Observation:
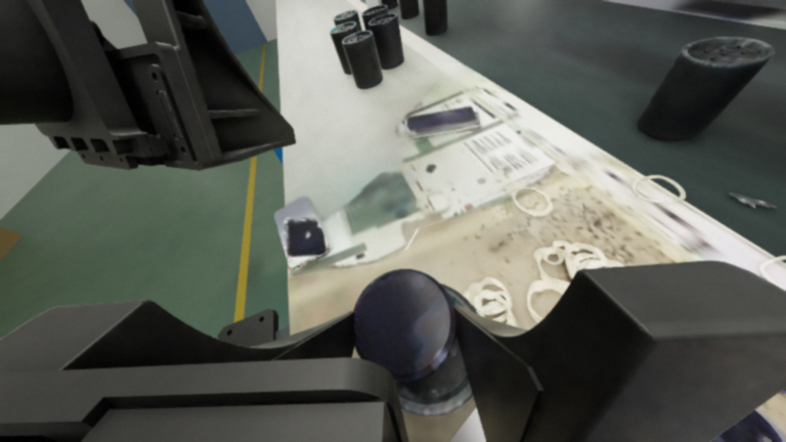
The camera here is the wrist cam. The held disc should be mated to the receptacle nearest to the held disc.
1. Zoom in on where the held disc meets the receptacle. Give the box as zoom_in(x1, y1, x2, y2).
zoom_in(270, 202, 510, 442)
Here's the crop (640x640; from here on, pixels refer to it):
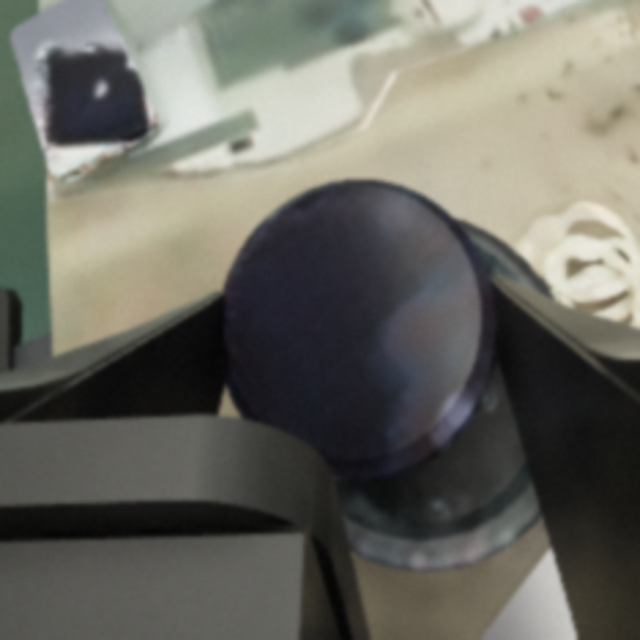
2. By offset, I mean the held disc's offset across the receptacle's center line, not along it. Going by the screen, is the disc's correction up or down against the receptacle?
The correction is down on the screen.
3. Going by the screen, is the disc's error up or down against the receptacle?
The error is up on the screen.
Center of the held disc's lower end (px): [360, 322]
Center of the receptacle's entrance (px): [408, 363]
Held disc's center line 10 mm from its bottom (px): [351, 310]
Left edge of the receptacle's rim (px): [273, 369]
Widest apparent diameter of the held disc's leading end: 283 px
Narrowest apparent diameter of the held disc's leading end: 261 px
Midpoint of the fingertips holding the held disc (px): [351, 299]
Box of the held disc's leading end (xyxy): [234, 198, 496, 480]
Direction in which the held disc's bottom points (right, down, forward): [0.23, 0.57, 0.79]
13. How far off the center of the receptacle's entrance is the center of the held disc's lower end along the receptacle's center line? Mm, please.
Unclear when looking along the axis: about 0 to 17 mm. A side view would help.
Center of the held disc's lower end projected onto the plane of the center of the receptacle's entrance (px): [367, 331]
